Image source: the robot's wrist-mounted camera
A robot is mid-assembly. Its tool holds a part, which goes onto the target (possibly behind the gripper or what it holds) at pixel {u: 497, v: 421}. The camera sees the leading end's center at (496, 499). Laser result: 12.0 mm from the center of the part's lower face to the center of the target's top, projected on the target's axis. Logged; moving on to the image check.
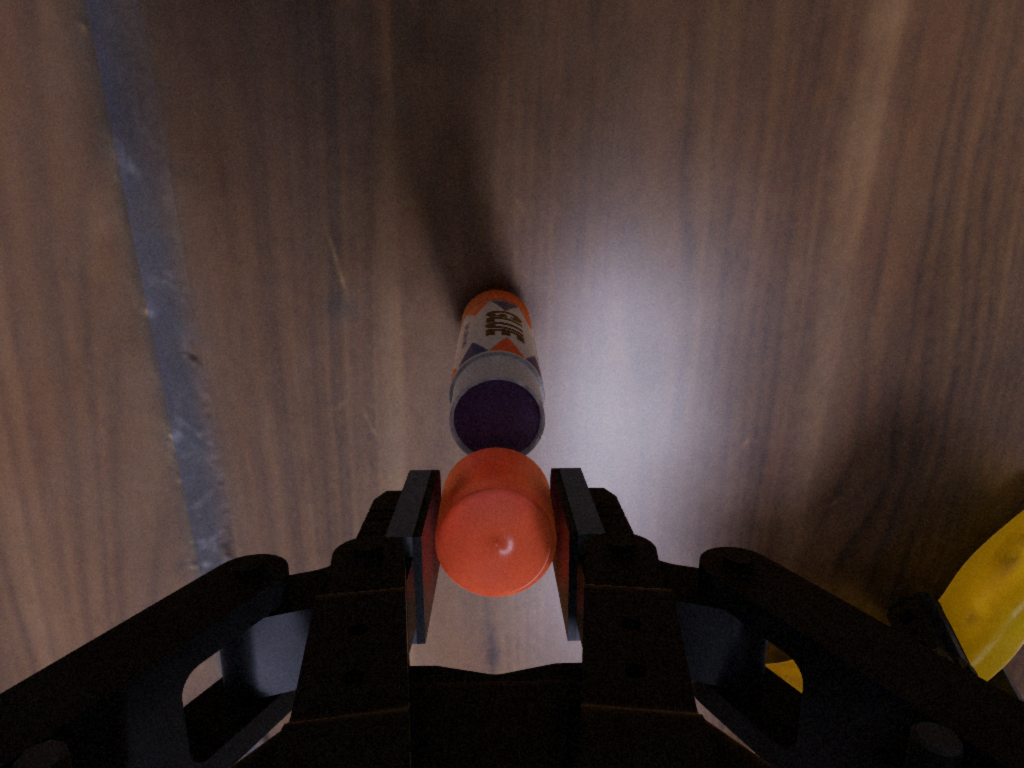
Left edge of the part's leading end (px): (441, 499)
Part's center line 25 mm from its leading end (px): (495, 544)
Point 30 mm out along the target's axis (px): (497, 477)
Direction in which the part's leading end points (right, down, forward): [-0.02, -0.22, 0.98]
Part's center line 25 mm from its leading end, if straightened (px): (496, 558)
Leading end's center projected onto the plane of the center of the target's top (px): (496, 475)

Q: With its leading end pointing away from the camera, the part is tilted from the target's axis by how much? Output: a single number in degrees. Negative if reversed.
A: 8

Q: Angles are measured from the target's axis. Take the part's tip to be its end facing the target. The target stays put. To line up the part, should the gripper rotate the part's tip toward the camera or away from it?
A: Rotate the tip 8° toward the camera.

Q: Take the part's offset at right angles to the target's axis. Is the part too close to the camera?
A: No.

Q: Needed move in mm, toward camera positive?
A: 16 mm
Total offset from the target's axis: 16 mm
